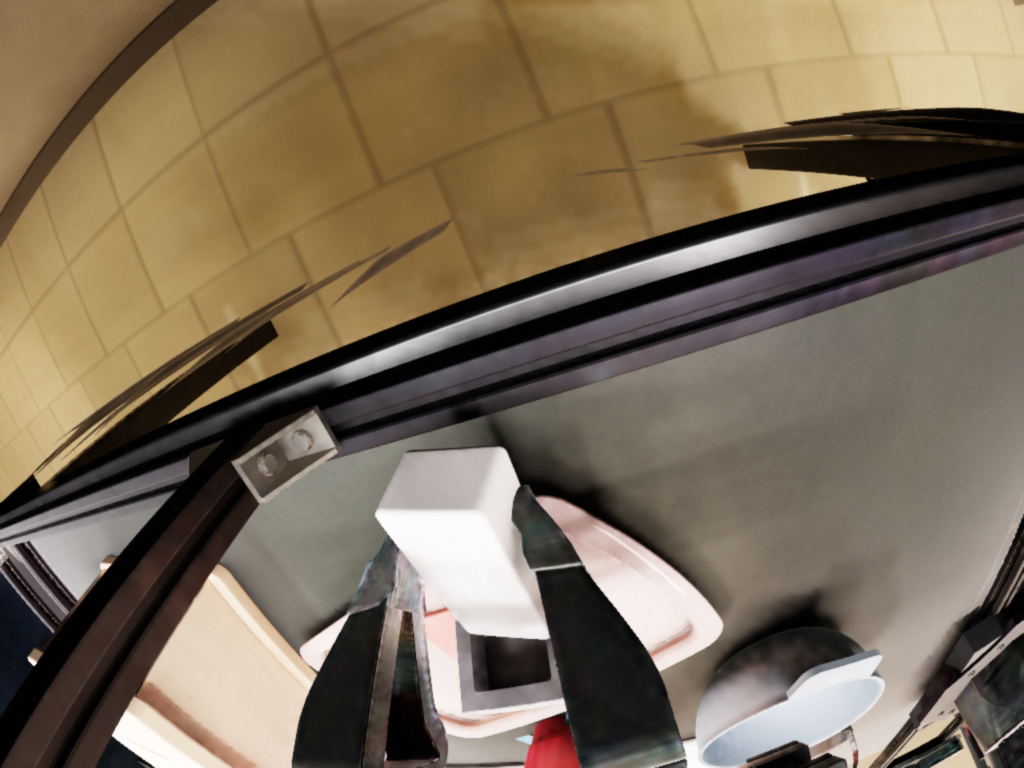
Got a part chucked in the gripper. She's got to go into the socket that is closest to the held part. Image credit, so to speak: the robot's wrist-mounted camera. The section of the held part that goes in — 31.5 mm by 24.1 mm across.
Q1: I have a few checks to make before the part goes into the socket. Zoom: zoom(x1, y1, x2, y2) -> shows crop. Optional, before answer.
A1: zoom(330, 418, 680, 768)
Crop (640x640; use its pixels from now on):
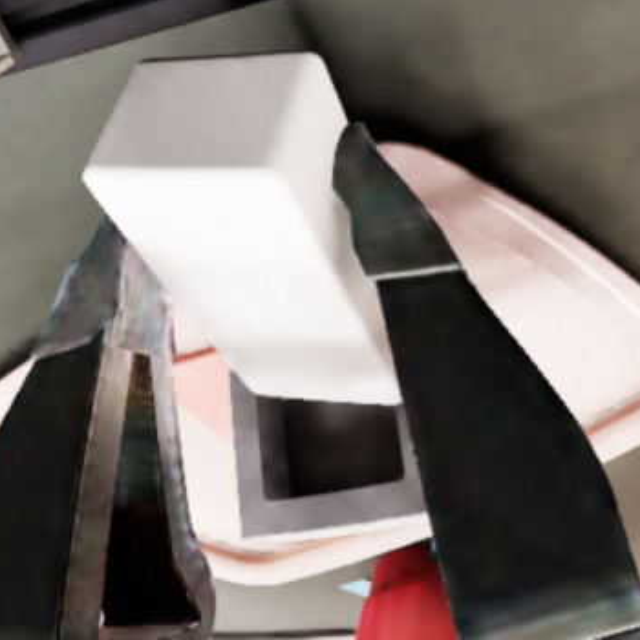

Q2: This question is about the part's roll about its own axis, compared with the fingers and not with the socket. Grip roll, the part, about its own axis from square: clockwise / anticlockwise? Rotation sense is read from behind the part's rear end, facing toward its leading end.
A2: clockwise

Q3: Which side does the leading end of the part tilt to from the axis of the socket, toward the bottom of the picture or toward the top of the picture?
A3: down

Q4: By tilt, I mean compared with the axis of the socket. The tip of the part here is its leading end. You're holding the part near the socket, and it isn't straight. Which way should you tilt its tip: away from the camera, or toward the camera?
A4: toward

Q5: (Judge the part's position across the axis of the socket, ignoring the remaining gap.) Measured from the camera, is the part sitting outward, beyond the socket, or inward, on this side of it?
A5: Inward

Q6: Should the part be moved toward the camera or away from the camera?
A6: away from the camera

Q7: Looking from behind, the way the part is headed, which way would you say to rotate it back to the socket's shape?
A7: Counterclockwise.

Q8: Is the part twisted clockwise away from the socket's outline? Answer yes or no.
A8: Yes
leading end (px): (338, 349)
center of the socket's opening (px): (325, 434)
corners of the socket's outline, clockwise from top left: (254, 392), (388, 362), (406, 479), (264, 502)
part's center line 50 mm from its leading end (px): (251, 204)
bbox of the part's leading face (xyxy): [253, 295, 422, 407]
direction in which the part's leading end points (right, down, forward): [0.28, 0.79, 0.54]
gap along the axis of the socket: 7 mm
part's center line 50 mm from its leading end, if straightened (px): (183, 285)
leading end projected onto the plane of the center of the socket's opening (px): (355, 355)
